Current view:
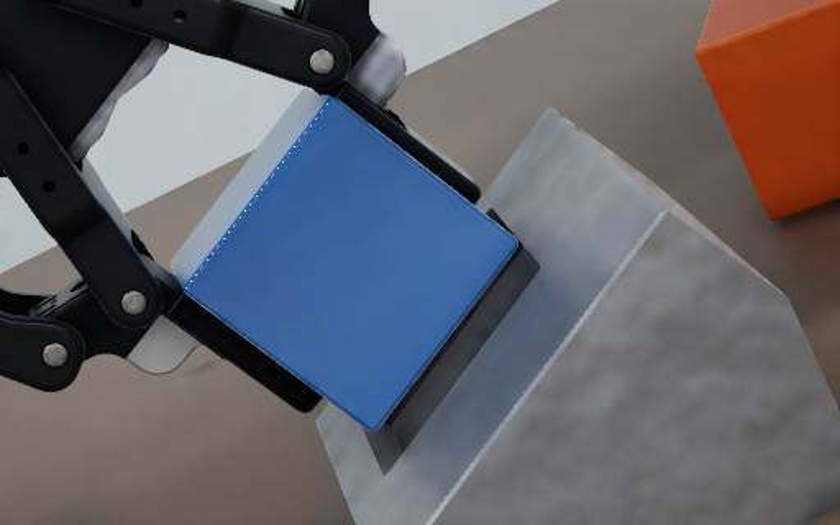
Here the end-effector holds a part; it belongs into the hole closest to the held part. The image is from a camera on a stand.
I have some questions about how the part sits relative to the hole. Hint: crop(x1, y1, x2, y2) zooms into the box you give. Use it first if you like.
crop(210, 20, 700, 510)
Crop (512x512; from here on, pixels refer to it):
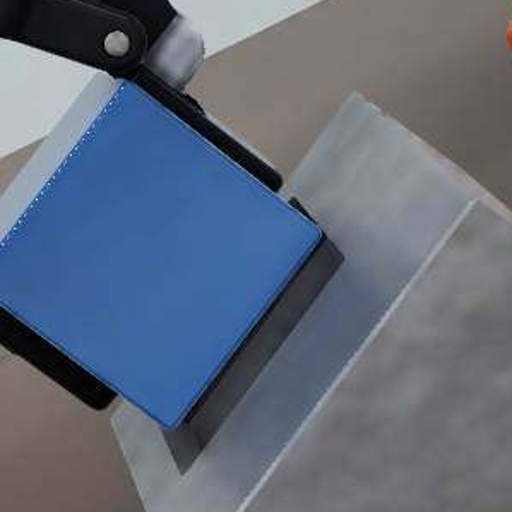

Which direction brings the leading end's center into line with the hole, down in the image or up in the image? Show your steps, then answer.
Leading end at (228, 317), hole at (240, 330)
Gap along the axis ≈ 3.4 mm
Pushed straight in, it lands at (241, 326)
Its miss has a component of 4.6 px up in the image
Scale that way ≈ 4.93 px/mm
Offset = 4.6 / 4.93 = 0.9 mm
Answer: down

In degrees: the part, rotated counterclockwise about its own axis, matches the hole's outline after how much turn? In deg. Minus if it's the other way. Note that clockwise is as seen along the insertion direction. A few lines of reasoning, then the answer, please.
Across its leading end, its midline runs from (155, 413) to (302, 221)
Matched to the hole, that would run from (153, 410) to (304, 223)
So it's rolled about 6° counterclockwise
Answer: -6

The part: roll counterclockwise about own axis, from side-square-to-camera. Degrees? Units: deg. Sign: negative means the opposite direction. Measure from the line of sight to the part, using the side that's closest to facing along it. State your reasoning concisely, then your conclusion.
Across its leading end, its midline runs from (155, 413) to (302, 221)
Square to the camera, that would run from (155, 413) to (302, 221)
So it's rolled about 0°
Answer: 0

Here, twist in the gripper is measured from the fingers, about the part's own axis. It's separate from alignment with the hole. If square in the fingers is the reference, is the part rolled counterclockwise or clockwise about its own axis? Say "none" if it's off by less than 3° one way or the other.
counterclockwise

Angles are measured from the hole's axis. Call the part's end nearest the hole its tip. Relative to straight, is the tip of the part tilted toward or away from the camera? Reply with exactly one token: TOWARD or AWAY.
TOWARD

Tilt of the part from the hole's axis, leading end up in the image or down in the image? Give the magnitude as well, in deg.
down, 3°

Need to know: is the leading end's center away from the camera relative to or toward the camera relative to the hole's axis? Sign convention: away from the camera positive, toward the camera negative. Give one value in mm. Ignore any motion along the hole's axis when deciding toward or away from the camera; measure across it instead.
0.5

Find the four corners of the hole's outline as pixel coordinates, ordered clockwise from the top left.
(293, 195), (346, 258), (182, 478), (144, 394)

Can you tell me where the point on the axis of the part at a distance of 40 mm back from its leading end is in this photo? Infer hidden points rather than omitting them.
(73, 198)

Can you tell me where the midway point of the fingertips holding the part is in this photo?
(199, 295)

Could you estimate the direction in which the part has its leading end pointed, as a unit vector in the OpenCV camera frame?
[0.78, 0.60, 0.19]

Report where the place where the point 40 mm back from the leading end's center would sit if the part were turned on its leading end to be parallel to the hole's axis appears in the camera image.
(69, 208)
